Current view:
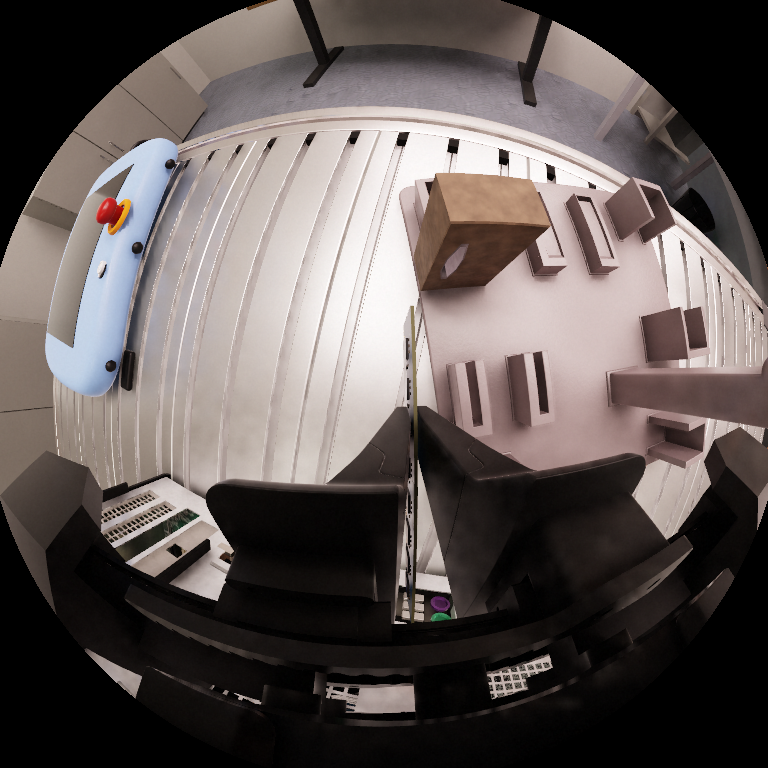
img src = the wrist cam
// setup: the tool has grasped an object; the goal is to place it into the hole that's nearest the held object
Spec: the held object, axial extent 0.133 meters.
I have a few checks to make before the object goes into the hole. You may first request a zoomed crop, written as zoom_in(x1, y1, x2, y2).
zoom_in(100, 180, 560, 640)
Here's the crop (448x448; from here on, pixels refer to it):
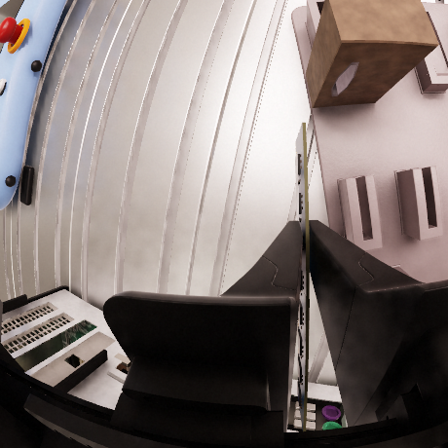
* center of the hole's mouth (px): [343, 81]
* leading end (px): [299, 133]
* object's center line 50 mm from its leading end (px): [302, 256]
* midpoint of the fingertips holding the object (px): [300, 232]
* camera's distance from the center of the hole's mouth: 12.7 cm
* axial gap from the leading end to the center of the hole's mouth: 22.6 mm
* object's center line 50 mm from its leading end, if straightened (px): [317, 253]
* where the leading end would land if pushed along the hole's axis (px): [291, 83]
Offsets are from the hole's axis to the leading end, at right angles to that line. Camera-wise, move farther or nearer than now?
Farther
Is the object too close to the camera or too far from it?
Too close
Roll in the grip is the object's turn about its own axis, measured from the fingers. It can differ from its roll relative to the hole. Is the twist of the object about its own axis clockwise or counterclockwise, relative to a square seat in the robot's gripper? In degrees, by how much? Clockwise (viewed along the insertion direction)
clockwise, 1°
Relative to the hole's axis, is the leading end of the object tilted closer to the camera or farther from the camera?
farther
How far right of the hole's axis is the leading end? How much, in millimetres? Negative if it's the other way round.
-22.7
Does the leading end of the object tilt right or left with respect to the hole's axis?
right
